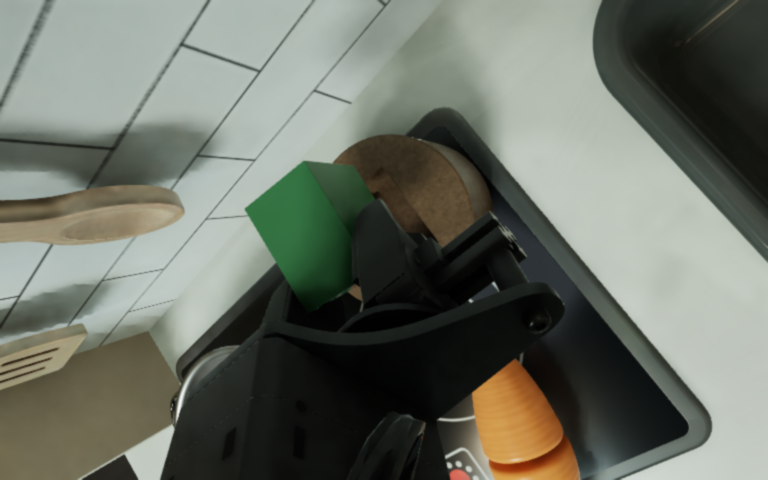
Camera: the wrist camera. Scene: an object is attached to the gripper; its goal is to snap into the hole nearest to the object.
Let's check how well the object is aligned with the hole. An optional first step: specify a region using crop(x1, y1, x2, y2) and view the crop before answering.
crop(270, 80, 550, 360)
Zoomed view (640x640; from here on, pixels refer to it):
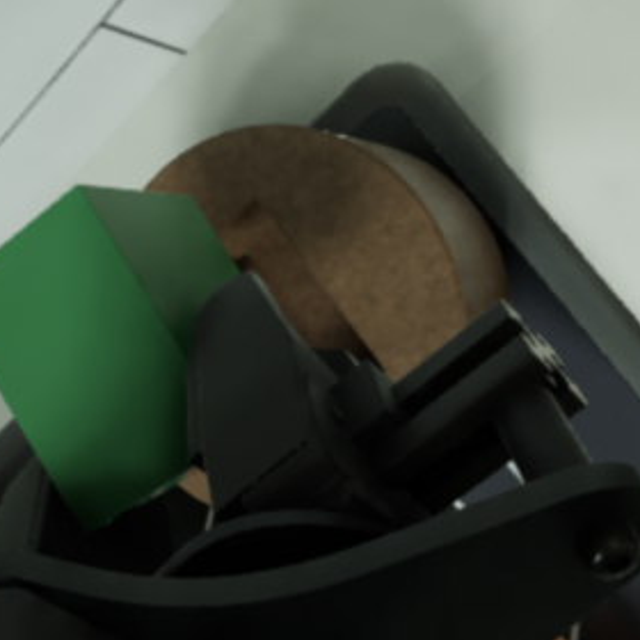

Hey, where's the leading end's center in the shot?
(192, 337)

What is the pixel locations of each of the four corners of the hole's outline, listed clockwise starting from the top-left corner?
(156, 291), (255, 197), (386, 371), (275, 458)

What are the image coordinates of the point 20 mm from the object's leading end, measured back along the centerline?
(138, 350)

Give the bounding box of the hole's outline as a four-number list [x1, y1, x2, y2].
[156, 197, 386, 458]

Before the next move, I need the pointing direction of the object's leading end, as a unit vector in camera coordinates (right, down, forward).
[0.33, -0.12, 0.94]

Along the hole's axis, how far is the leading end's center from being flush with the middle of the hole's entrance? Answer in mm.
27.4 mm

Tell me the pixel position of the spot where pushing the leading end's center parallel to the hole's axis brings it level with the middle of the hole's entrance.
(263, 323)

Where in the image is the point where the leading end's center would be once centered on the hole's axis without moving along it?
(195, 344)

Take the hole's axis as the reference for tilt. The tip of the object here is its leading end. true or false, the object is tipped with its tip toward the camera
false

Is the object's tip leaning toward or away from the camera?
It's leaning away from the camera.

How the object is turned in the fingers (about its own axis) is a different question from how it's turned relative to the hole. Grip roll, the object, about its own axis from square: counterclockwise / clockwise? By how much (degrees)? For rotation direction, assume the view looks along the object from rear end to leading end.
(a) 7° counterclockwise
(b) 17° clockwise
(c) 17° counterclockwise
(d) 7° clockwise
d

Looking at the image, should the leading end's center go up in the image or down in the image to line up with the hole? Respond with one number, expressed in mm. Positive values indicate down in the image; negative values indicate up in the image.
+1.2

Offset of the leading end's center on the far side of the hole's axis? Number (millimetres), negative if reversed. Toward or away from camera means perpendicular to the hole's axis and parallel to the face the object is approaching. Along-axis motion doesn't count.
+0.3

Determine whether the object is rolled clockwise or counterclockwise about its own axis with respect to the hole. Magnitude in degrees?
6° clockwise

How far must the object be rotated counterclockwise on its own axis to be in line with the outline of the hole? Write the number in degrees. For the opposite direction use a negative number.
+6
